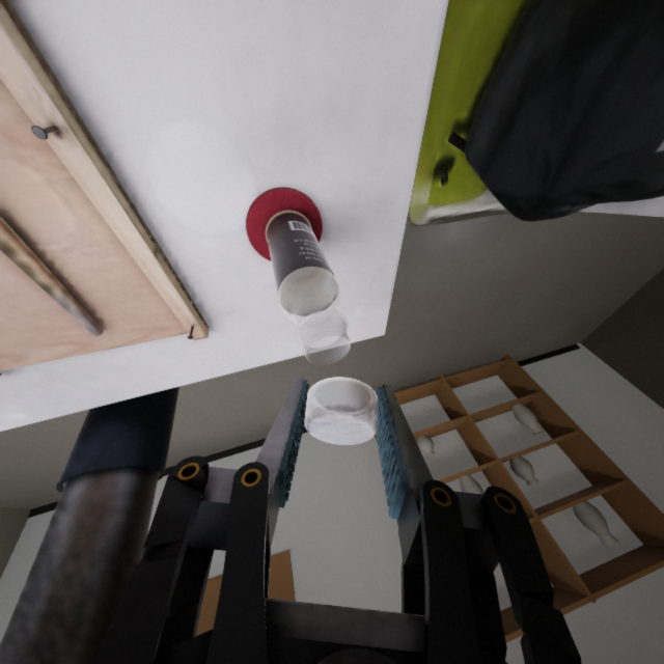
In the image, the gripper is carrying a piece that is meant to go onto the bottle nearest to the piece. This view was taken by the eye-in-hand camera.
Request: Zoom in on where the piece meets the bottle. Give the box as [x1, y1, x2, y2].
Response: [250, 290, 390, 430]
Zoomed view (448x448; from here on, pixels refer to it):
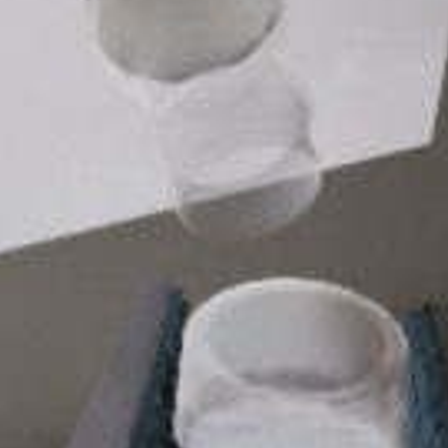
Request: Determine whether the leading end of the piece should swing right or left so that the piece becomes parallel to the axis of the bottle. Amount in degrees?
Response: left, 19 degrees
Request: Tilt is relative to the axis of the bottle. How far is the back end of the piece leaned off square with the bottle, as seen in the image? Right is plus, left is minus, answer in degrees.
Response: -19°
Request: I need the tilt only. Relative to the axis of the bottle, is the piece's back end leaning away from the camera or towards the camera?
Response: towards
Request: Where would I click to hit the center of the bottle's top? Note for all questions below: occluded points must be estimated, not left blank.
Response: (248,185)
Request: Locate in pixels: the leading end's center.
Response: (295,345)
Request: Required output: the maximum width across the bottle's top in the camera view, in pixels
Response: 153 px
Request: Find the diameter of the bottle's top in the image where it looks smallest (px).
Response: 91 px
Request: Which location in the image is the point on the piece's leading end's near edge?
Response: (279,275)
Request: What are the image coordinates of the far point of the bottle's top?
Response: (261,226)
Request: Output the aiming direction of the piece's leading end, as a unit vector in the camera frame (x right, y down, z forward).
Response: [0.09, -0.66, 0.75]
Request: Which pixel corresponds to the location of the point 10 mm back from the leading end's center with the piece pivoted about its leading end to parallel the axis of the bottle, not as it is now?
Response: (311,395)
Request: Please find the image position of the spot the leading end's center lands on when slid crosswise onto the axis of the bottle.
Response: (299,340)
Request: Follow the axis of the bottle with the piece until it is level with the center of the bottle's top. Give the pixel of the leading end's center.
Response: (244,190)
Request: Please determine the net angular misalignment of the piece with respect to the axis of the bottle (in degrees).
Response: 22 degrees
